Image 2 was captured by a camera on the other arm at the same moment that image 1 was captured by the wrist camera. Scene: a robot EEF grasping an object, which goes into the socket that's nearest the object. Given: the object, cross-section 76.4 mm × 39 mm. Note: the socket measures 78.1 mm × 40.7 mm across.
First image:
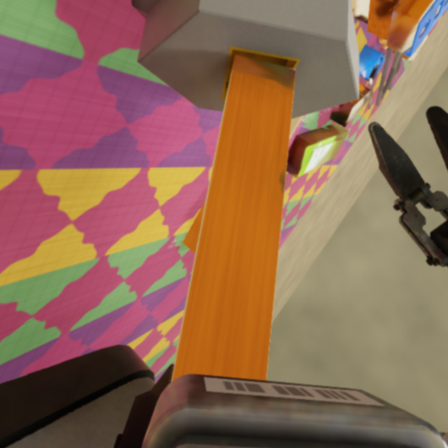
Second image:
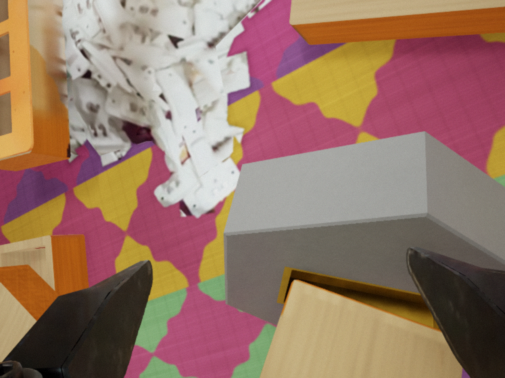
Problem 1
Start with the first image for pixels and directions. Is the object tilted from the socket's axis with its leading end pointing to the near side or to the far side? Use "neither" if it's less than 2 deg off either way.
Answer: Far side
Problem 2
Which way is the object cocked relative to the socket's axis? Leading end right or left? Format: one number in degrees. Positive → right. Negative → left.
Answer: 3
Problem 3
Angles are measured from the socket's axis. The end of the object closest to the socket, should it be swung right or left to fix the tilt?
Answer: It should be swung left.
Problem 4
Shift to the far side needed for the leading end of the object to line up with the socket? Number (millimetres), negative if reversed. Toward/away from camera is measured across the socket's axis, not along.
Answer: 0
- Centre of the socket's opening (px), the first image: (255, 82)
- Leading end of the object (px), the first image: (255, 92)
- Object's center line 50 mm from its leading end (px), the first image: (245, 156)
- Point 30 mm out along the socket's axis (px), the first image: (251, 121)
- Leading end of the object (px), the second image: (366, 319)
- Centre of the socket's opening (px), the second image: (367, 303)
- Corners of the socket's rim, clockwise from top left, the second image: (291, 269), (467, 304), (433, 333), (283, 302)
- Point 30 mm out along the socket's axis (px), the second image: (363, 367)
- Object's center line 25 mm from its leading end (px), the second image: (353, 372)
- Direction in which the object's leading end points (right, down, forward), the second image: [0.34, -0.80, 0.50]
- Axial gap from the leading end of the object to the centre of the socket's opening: 8 mm
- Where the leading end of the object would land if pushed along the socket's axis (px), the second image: (367, 303)
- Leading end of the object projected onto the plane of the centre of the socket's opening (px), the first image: (256, 82)
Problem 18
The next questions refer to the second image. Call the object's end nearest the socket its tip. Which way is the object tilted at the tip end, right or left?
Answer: Right
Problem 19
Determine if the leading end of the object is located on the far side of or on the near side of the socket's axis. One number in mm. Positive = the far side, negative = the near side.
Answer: -1
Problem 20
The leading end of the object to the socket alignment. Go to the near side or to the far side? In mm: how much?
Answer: Far side, 1 mm
